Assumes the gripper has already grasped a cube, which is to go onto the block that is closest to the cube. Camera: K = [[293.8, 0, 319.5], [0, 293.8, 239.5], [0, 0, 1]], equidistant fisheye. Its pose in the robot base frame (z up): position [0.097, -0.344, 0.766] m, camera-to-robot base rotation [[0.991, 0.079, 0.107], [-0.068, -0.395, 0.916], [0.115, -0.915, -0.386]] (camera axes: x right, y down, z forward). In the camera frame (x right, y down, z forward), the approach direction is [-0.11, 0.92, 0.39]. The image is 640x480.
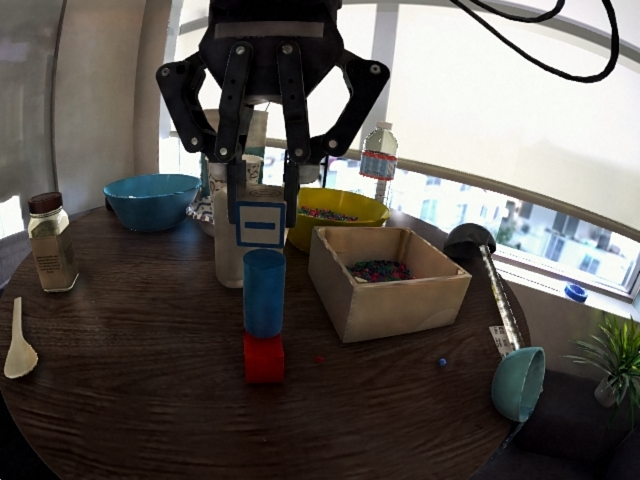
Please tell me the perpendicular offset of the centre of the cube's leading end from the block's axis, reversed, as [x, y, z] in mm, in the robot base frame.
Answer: [0.6, -0.2, 0.0]
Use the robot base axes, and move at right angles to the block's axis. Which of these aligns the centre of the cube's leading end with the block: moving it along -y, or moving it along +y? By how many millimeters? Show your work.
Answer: Move right ≈ 0.6 mm, along [1.00, 0.09, 0.00]
Move farther from the camera ≈ -0.2 mm, along [-0.09, 1.00, 0.00]
y: 0.6 × 0.09 + -0.2 × 1.0 = -0.1 mm
Answer: 0.1 mm -y
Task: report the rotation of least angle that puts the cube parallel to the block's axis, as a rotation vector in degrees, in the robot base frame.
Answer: [-5, 3, 0]
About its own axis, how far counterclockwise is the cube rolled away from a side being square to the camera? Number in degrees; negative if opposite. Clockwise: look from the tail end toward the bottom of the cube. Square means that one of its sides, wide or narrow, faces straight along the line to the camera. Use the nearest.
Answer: -12
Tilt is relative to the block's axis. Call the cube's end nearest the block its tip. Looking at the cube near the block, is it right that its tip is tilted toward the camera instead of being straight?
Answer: No
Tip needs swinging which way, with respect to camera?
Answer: Toward the camera.
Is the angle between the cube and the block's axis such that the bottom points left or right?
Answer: Right
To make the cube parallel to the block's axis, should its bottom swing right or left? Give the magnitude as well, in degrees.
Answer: 4 deg left
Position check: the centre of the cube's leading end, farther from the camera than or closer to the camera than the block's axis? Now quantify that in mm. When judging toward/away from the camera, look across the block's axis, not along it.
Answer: 0.2 mm farther
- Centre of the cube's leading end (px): (264, 236)
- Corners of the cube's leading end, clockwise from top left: (248, 225), (289, 227), (283, 249), (236, 246)
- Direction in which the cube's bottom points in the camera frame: [-0.06, 0.88, 0.46]
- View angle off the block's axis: 63 deg
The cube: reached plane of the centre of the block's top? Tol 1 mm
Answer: No
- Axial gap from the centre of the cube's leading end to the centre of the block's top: 15.4 mm
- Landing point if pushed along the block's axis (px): (263, 257)
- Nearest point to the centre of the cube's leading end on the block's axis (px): (265, 236)
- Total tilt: 6 deg
